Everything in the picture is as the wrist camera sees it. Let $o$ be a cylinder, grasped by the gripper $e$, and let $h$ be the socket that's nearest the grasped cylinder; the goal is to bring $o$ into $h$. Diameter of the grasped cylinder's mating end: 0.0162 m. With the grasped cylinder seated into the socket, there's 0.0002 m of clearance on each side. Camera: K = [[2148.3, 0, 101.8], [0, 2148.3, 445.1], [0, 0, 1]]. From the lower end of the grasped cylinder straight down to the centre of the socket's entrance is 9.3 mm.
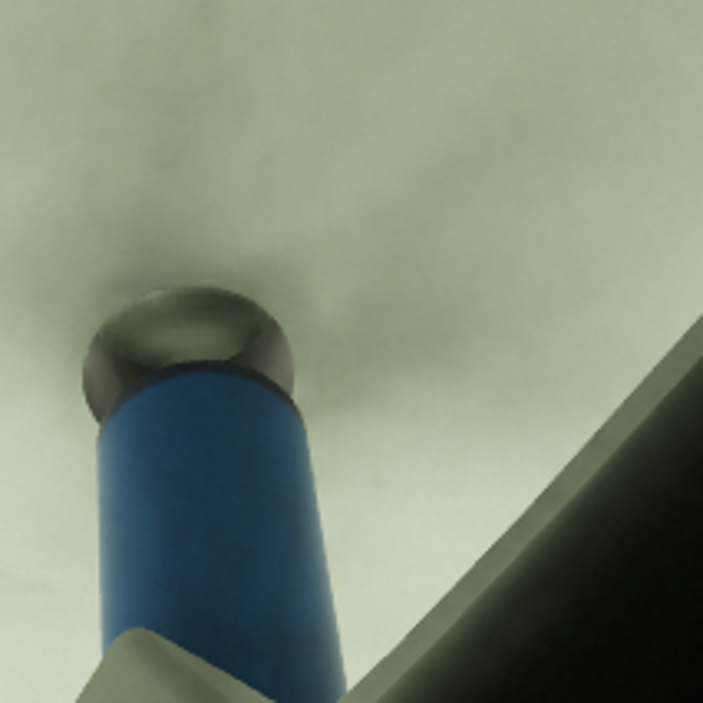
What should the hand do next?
Move the cylinder 1 mm to the left. Then push it straight in.
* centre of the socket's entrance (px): (188, 377)
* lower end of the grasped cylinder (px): (201, 444)
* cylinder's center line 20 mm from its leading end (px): (215, 613)
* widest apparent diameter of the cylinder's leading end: 211 px
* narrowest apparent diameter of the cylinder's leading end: 171 px
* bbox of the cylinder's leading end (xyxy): [96, 356, 306, 528]
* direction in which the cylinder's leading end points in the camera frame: [-0.01, -0.58, 0.81]
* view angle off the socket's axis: 34 deg
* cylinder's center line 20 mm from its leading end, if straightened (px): (217, 614)
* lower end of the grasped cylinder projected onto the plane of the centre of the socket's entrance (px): (195, 377)
